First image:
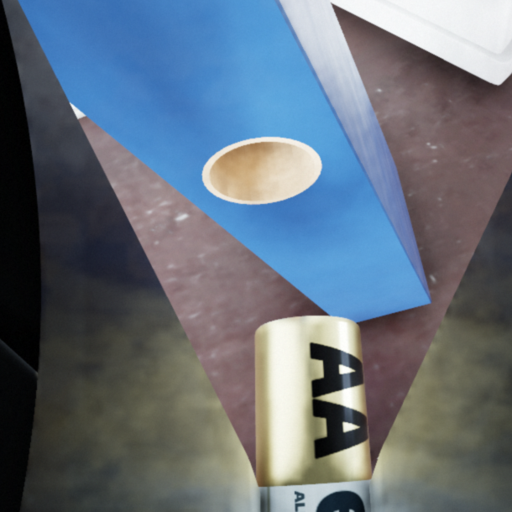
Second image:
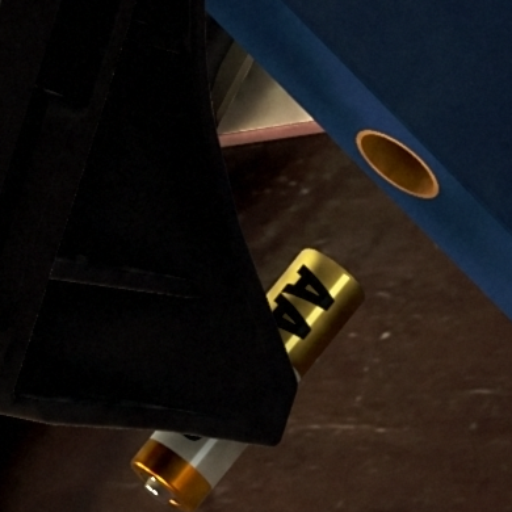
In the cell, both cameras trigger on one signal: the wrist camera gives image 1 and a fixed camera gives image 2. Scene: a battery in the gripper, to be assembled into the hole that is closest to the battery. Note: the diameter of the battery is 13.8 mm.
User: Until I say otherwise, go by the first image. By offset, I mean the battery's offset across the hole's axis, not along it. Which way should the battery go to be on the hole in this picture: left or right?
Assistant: left

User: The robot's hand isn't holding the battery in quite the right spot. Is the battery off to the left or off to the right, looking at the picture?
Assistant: It's off to the right.

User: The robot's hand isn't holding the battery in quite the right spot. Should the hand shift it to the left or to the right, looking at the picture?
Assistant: It should shift it to the left.

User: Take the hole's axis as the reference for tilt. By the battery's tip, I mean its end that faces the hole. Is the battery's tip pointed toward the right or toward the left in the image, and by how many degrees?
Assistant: Toward the right, 6°

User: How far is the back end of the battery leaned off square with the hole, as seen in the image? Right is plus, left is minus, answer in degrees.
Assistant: -6°

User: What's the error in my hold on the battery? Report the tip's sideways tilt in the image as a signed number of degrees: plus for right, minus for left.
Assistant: 6°

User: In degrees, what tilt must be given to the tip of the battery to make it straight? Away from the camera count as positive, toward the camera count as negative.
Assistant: +3°

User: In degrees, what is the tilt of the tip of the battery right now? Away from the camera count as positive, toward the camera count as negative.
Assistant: -3°

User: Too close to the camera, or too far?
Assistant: Too far.

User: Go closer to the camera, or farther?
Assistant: Closer.
